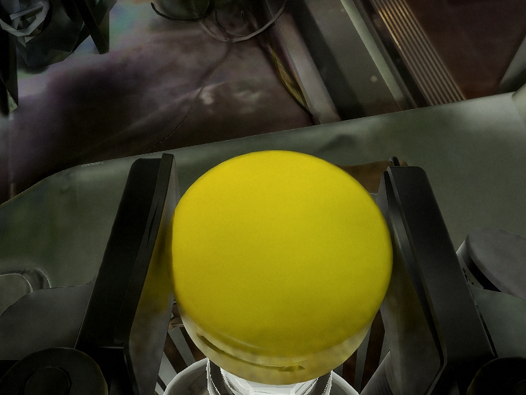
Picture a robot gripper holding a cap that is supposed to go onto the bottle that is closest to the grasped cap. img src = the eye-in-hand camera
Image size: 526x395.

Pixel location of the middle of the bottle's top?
(272, 339)
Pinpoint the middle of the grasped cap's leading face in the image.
(276, 282)
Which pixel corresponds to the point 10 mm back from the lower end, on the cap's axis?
(278, 258)
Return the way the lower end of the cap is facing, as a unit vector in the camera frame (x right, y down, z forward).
[-0.01, 0.52, 0.86]
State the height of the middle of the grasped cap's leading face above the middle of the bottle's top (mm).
53.3
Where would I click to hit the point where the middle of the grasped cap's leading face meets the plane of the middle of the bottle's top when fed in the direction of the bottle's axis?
(266, 368)
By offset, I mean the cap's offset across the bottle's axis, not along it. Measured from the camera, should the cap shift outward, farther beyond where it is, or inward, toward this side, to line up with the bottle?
Outward
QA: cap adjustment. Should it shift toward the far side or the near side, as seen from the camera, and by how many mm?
Far side, 7.7 mm
